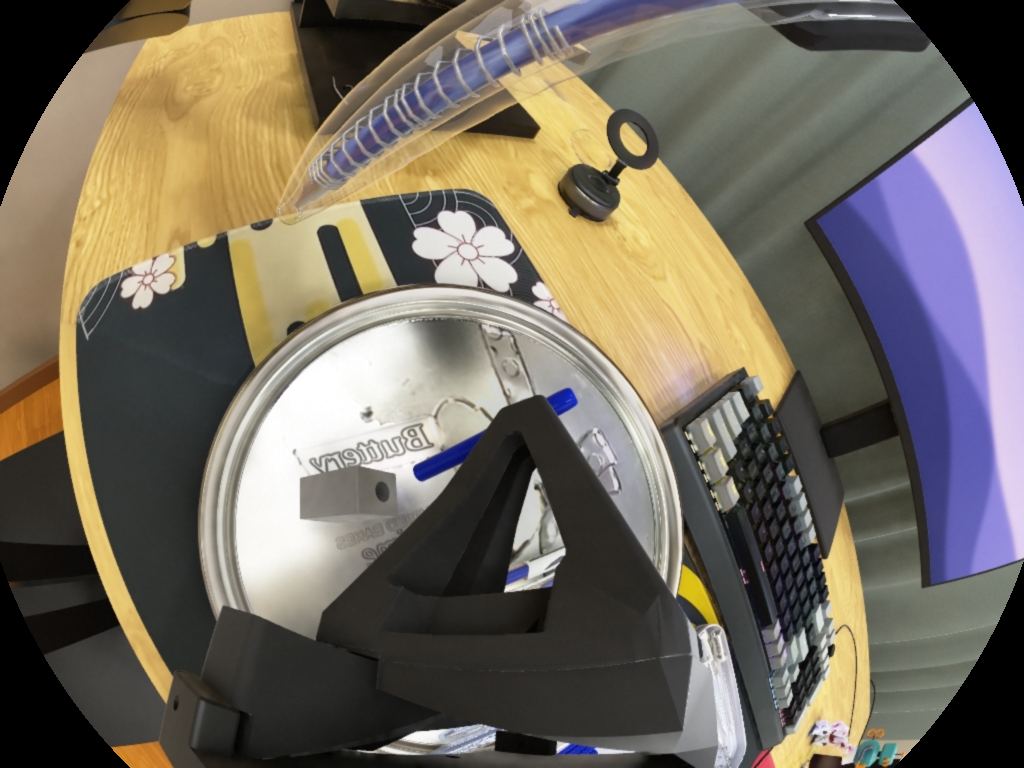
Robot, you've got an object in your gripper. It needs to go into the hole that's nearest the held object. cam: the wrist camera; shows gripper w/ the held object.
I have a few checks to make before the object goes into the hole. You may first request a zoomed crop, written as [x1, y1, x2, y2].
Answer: [360, 400, 500, 540]
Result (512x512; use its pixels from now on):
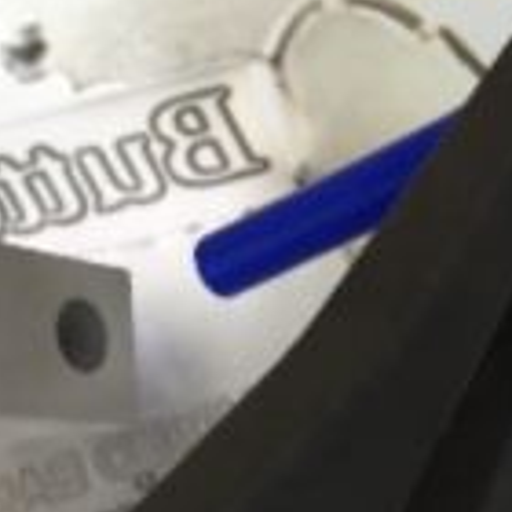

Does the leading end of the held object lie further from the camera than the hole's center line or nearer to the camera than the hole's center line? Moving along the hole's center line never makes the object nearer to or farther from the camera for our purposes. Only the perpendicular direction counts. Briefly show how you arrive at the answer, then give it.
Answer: Leading end at (214, 268), hole at (82, 335)
Gap along the axis ≈ 14.6 mm
Pushed straight in, it lands at (95, 292)
Its miss has a component of 21.2 px further from the camera
Scale that way ≈ 6.96 px/mm
Offset = 21.2 / 6.96 = 3.0 mm
Final answer: further

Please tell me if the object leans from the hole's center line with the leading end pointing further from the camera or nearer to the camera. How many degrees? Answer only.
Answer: nearer, 5°

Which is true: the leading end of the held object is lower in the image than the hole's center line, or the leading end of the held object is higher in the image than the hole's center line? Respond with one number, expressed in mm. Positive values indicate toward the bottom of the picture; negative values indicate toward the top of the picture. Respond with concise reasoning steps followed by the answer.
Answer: Leading end at (214, 268), hole at (82, 335)
Gap along the axis ≈ 14.6 mm
Pushed straight in, it lands at (95, 292)
Its miss has a component of 39.9 px toward the top of the picture
Scale that way ≈ 10.62 px/mm
Offset = 39.9 / 10.62 = 3.8 mm
Final answer: -3.8

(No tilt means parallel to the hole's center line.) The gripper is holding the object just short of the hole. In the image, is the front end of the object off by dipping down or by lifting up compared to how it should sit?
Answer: down
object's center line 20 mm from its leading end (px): (398, 178)
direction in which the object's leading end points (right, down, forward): [-0.86, 0.46, 0.20]
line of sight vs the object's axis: 60°
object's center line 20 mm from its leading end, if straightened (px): (405, 227)
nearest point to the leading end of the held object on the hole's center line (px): (202, 314)
